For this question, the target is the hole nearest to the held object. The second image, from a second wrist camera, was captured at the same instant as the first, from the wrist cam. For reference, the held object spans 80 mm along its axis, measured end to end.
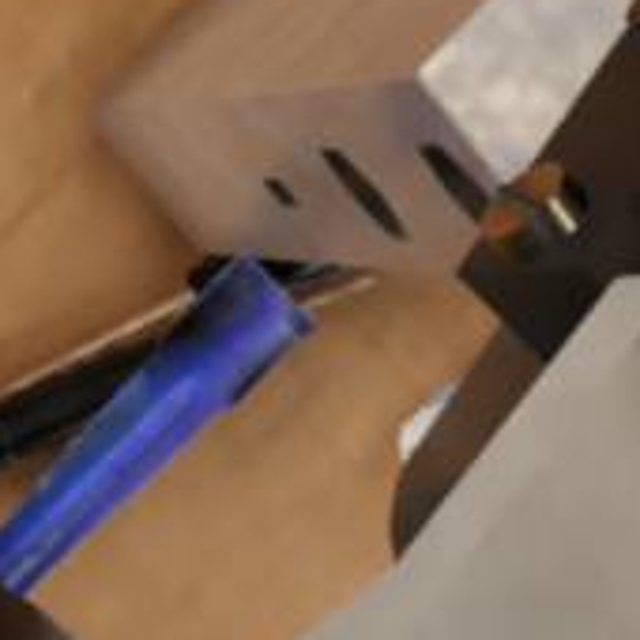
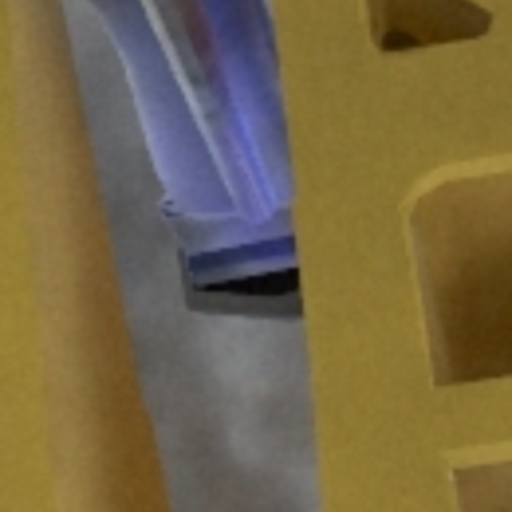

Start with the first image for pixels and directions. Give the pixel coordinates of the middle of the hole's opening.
[365, 194]
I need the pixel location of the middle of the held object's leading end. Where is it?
[281, 287]
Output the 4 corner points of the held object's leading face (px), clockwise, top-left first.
[242, 249], [312, 318], [319, 325], [248, 255]
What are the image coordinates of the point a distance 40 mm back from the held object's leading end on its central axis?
[26, 548]
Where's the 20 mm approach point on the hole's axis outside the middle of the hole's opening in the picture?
[245, 320]
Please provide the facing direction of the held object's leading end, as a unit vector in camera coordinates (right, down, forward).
[0.70, -0.72, -0.02]
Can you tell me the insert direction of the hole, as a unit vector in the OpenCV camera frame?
[0.70, -0.66, 0.27]
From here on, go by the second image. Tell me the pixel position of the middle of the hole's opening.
[290, 266]
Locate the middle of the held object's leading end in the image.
[279, 247]
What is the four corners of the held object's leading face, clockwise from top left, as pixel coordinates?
[186, 242], [365, 206], [375, 252], [194, 288]
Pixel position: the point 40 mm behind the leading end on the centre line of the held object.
[200, 58]
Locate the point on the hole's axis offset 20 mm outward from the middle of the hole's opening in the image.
[305, 275]
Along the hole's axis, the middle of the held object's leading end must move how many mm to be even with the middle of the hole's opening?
13.9 mm
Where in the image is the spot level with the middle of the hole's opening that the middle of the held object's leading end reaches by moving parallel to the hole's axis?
[270, 242]
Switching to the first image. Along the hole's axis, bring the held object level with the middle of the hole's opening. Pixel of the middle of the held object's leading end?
[363, 200]
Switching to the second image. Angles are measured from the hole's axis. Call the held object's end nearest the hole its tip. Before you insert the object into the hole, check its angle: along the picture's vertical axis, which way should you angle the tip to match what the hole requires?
Up
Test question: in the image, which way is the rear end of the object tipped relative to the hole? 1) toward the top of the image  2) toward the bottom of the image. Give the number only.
1
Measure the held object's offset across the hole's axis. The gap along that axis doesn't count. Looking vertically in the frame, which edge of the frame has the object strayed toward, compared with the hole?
The top edge
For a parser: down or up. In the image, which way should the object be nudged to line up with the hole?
down
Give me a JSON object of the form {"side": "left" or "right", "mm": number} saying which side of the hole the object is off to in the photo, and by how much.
{"side": "left", "mm": 1.3}
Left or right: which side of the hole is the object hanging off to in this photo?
left
